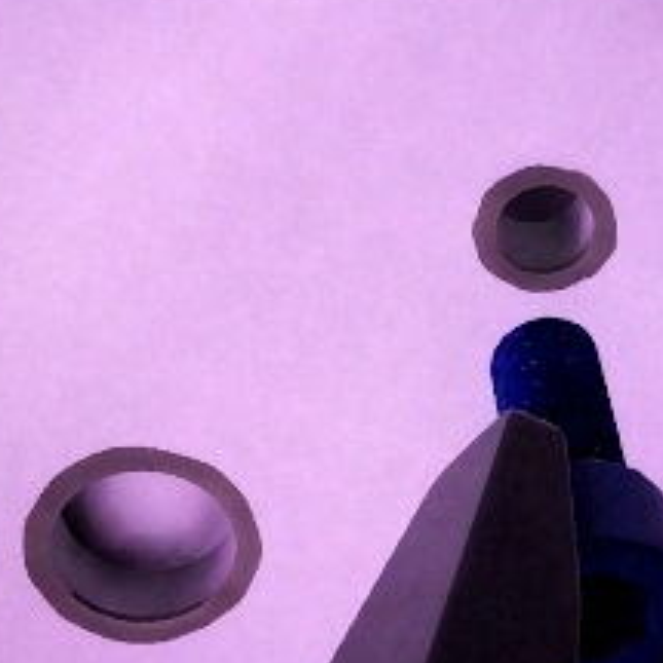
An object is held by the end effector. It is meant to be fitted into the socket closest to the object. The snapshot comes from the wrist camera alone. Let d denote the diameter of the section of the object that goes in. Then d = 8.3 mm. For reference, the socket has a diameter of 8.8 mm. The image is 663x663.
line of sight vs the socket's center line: 28°
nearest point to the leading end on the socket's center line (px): [586, 416]
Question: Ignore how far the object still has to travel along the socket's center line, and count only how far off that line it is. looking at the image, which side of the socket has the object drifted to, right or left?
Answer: left
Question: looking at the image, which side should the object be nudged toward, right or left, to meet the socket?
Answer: right
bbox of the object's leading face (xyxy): [488, 311, 598, 403]
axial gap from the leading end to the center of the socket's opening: 30 mm
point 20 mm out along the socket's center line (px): [570, 345]
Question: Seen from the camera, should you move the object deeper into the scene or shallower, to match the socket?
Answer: Deeper
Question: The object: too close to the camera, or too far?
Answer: Too close
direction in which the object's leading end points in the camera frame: [-0.11, -0.47, 0.88]
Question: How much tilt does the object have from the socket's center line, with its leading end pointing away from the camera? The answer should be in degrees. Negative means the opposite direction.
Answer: -3
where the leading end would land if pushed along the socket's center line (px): [507, 177]
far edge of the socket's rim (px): [553, 272]
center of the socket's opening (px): [544, 230]
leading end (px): [543, 357]
